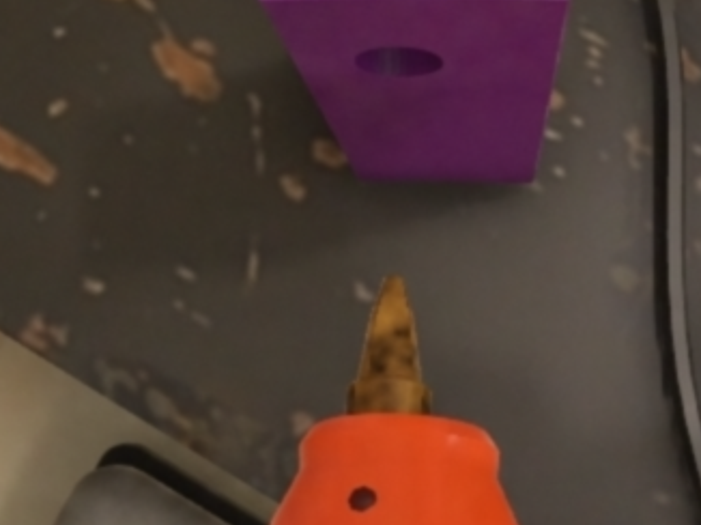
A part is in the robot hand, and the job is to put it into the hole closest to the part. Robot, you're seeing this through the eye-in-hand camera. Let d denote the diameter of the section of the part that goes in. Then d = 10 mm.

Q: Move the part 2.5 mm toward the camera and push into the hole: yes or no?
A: No. That move goes the wrong way. Tilt the part's back end 15 degrees away from the camera, pivoting on its leading end. Shift the part 2.5 mm away from the camera. Then push it straight in.
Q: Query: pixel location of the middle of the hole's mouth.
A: [398, 62]
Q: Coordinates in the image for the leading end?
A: [393, 279]
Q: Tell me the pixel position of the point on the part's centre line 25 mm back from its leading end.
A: [384, 484]
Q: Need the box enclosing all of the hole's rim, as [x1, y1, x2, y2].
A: [354, 46, 443, 76]
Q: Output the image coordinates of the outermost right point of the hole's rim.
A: [443, 63]
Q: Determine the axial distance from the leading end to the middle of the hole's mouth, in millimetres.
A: 28.5 mm
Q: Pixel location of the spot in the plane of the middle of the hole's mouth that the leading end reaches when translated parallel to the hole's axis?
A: [399, 55]
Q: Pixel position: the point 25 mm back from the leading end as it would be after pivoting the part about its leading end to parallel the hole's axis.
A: [386, 488]
